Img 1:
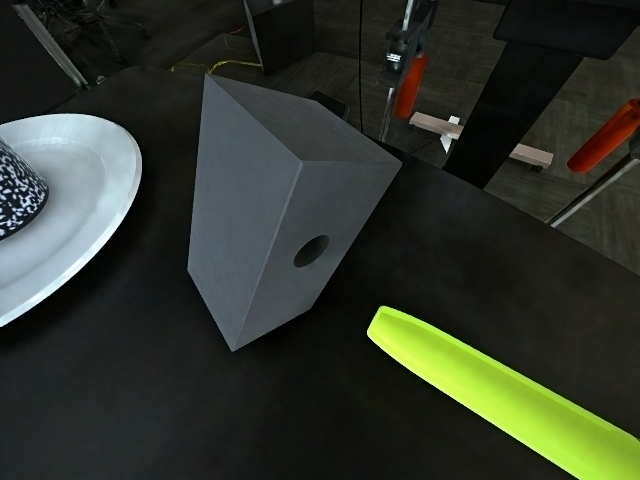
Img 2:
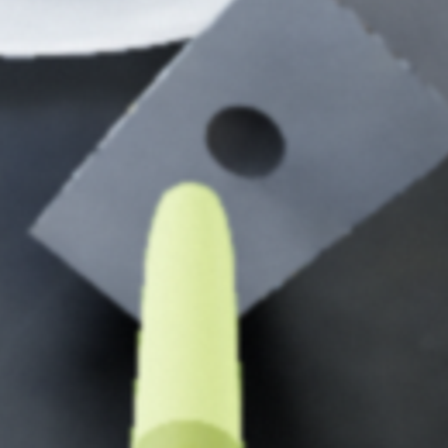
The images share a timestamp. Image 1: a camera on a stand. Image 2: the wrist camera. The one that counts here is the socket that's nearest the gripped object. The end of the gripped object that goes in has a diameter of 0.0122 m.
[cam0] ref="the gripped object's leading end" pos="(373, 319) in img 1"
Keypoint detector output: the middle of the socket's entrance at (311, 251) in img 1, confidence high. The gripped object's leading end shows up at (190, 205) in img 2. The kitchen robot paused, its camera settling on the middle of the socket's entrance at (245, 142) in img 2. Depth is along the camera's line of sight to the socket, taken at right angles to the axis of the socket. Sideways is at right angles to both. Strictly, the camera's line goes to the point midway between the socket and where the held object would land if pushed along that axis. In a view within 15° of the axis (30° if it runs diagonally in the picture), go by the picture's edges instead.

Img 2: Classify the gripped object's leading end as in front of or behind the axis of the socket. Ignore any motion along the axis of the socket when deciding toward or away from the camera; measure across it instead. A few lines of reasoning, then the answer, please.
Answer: Img 2: leading end at (190, 205), socket at (245, 142)
Img 1: leading end at (373, 319), socket at (311, 251)
Let g be the gap along the axis, d the offset away from img 2's camera, and s the offset to the right in img 2
s ≈ -2.0 mm
In img 2 it looks 12.4 mm out along the axis: 0.56 g + 0.83 d + 0.01 s = 12.4
In img 1 it looks 24.0 mm out along the axis: 0.91 g + 0.34 d + 0.23 s = 24.0
Solving: g = 28.5 mm, d = -4.2 mm
So: In front

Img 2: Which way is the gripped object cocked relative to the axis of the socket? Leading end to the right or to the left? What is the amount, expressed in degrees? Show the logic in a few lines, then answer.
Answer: Leading end at (190, 205)
30 mm back along its center line: (188, 335)
If it were straight, that would be at (112, 329)
The difference has a component of 67.2 px to the right
At about 7.8 px/mm, that's 67.2 / 7.8 = 8.6 mm
Its tail end leans asin(8.6 / 30) = 17° that way, so its leading end points to the left
So: Left, 17°

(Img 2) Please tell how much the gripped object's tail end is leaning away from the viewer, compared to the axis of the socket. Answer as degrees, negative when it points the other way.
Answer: -9

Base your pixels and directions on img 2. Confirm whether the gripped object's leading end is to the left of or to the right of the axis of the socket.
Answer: Left
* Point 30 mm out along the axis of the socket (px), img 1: (377, 326)
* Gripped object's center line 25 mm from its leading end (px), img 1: (473, 378)
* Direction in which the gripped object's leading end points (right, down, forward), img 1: [-0.83, -0.43, 0.35]
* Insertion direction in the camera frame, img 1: [-0.61, -0.67, 0.42]
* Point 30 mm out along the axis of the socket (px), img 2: (187, 235)
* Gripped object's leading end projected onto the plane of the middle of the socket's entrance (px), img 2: (244, 121)
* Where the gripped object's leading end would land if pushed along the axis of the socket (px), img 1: (309, 246)

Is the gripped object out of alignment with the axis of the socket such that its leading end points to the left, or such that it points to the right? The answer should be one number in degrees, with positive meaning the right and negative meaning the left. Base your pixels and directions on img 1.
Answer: -19

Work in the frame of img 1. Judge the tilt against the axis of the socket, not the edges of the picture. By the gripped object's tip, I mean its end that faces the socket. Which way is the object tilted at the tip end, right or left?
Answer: Left
